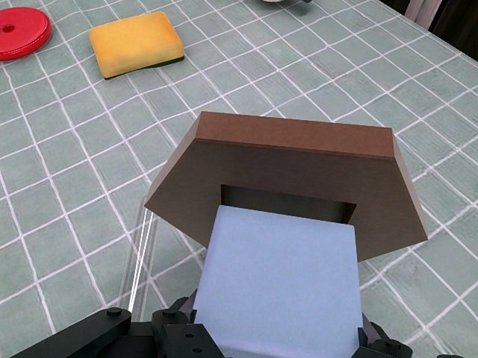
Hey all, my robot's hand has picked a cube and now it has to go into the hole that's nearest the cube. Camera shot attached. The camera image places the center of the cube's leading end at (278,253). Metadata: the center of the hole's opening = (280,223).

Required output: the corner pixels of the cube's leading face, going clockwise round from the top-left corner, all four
(212,203), (356,218), (332,294), (219,279)
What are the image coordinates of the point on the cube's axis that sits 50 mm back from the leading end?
(269,343)
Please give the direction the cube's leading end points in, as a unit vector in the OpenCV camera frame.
[0.16, -0.68, 0.72]
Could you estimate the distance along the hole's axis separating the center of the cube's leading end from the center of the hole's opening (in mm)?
16.7 mm
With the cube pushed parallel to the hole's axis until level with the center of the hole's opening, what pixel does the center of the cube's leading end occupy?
(280,226)
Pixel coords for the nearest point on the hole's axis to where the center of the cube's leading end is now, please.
(277,250)
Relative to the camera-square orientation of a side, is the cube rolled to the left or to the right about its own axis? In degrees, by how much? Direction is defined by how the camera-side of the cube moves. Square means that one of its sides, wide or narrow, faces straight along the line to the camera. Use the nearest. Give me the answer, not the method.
0°
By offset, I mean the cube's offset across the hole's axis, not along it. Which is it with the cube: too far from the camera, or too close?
Too far from the camera, 3.9 mm.
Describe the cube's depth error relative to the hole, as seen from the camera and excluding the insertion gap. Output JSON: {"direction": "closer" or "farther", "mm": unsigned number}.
{"direction": "farther", "mm": 3.9}
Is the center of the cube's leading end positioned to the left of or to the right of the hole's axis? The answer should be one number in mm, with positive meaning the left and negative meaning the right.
-0.5
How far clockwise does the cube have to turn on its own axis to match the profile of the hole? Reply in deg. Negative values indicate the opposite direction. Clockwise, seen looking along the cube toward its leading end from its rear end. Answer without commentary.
1
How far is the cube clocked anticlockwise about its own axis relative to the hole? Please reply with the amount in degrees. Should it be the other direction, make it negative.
1
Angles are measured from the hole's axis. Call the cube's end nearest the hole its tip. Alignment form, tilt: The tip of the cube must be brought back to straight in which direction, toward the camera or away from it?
The tip must be brought back 14° toward the camera.
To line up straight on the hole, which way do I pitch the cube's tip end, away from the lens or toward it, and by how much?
Toward the lens, 14°
